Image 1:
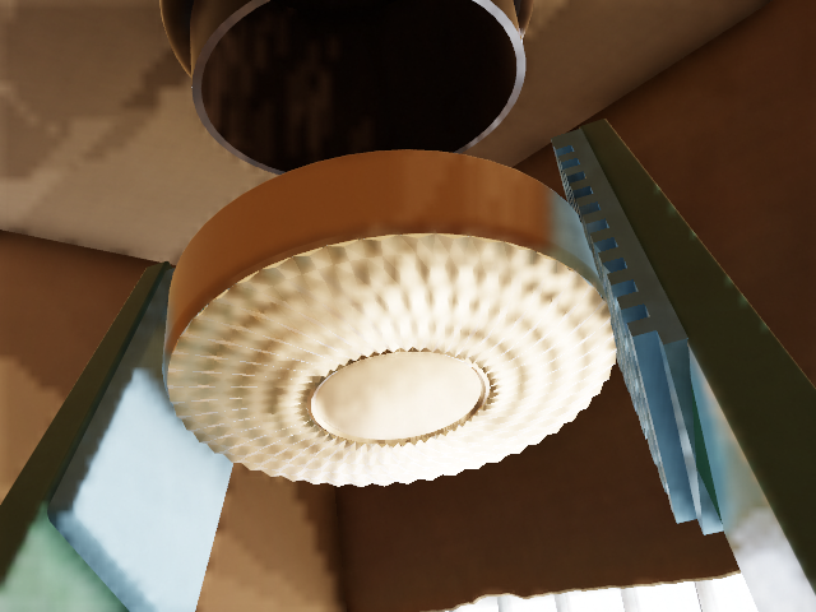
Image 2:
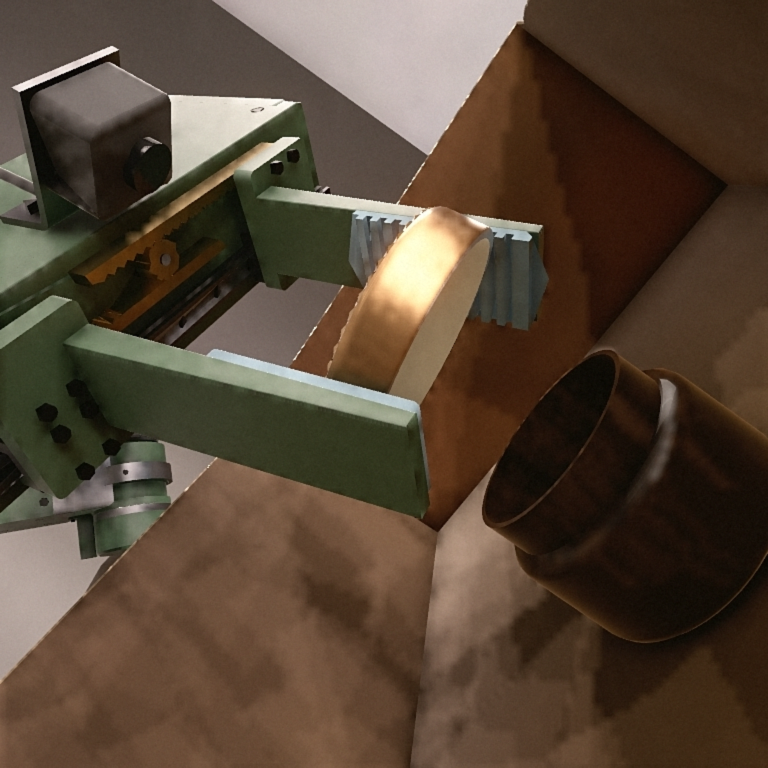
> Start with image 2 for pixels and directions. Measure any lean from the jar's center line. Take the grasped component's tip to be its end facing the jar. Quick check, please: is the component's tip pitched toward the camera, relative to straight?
Yes

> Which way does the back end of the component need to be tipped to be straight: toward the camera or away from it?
The back end needs to be tipped toward the camera.

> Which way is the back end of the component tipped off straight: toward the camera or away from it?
The back end is tipped away from the camera.

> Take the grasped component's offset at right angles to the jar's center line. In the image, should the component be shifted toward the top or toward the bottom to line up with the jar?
Toward the bottom

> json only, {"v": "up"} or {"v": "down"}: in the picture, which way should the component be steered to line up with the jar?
{"v": "down"}

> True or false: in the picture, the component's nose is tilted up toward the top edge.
True

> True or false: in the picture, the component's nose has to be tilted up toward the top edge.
False

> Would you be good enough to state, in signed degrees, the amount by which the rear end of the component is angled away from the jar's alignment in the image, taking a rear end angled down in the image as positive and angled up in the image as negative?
+8°

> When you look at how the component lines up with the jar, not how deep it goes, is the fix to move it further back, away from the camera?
Yes

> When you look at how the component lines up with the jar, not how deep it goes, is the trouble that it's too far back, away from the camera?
No

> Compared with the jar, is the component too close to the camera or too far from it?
Too close
